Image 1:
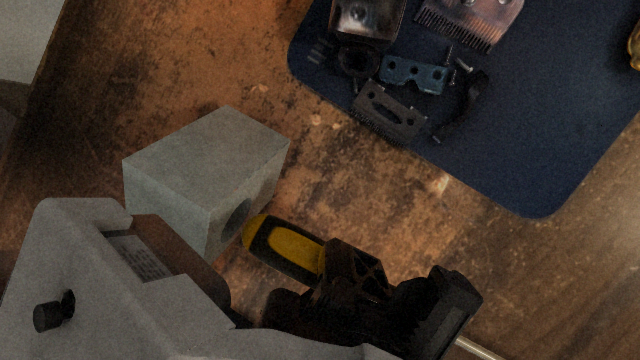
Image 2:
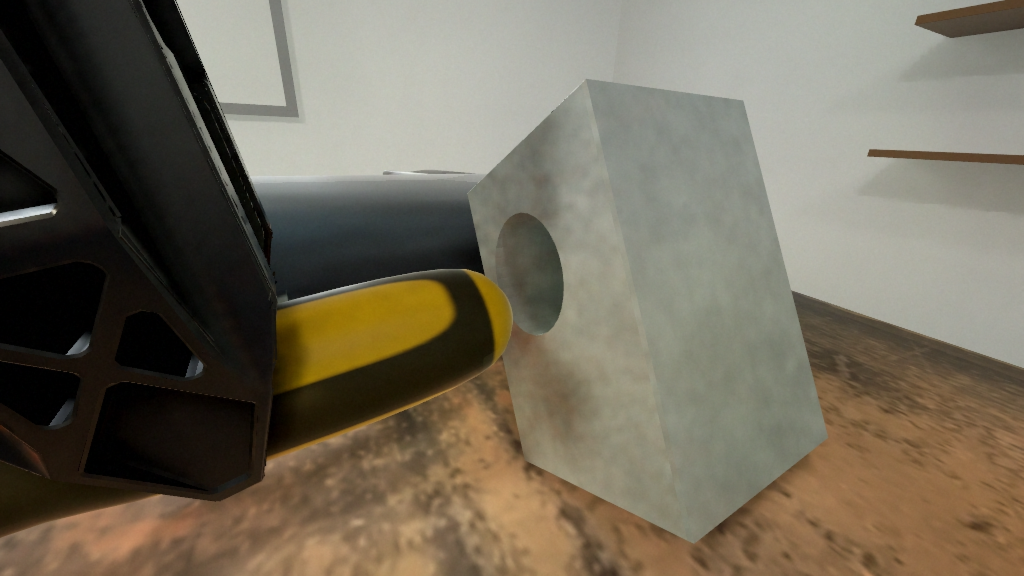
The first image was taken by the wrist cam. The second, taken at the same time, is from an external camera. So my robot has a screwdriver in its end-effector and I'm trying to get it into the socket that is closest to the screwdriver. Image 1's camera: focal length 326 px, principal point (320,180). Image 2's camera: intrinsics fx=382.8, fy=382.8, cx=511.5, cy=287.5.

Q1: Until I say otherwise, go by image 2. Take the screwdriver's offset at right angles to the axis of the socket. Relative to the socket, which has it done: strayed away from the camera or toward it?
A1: away
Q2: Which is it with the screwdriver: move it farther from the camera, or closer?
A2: Move it closer to the camera, 7 mm.
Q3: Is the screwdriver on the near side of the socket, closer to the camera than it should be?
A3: No
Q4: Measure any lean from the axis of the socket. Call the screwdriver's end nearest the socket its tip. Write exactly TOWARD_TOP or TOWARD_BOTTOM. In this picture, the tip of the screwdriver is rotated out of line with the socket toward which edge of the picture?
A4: TOWARD_TOP
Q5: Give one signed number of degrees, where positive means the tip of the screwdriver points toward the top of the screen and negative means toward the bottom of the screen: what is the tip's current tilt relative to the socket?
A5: 4
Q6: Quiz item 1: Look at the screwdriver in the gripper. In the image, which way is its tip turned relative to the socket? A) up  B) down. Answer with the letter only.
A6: A
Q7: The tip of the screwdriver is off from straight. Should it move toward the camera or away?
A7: away
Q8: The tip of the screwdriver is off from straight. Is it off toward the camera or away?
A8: toward
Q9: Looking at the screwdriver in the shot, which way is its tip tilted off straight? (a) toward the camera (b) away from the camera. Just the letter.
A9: a
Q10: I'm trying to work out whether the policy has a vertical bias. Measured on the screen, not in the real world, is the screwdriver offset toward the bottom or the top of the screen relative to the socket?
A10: Bottom
